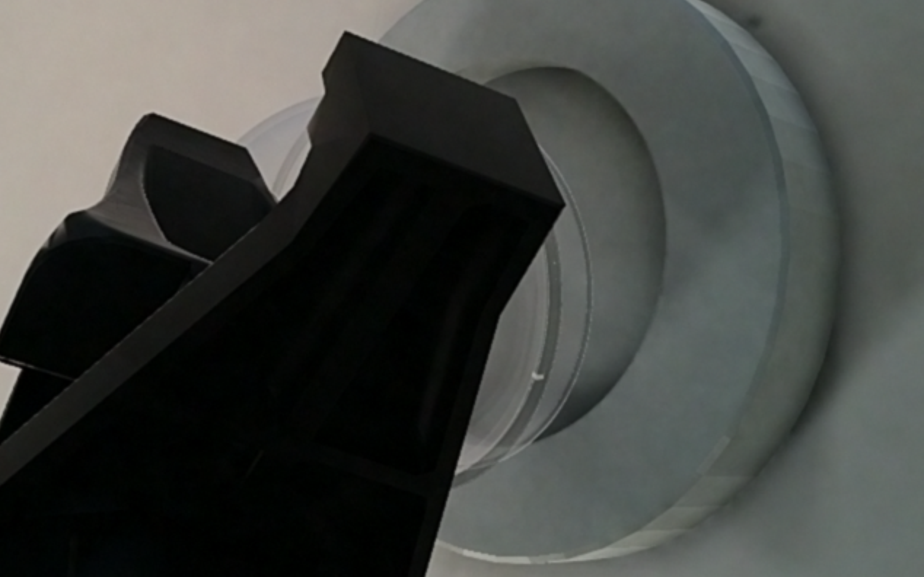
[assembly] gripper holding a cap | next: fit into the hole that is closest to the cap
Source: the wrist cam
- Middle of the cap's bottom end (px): (436, 283)
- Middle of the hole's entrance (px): (486, 246)
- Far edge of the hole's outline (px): (352, 226)
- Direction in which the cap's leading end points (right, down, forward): [0.80, 0.05, 0.60]
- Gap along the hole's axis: 6 mm
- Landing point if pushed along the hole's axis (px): (455, 285)
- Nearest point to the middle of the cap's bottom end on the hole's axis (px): (468, 243)

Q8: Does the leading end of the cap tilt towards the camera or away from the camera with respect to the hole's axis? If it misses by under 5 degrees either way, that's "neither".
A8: neither

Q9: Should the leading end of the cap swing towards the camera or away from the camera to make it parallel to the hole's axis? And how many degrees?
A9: Towards, 1 degree

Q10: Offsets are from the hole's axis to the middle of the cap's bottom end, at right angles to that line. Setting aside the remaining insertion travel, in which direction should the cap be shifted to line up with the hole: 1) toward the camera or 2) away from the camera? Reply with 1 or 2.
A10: 1

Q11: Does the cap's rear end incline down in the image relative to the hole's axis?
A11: Yes
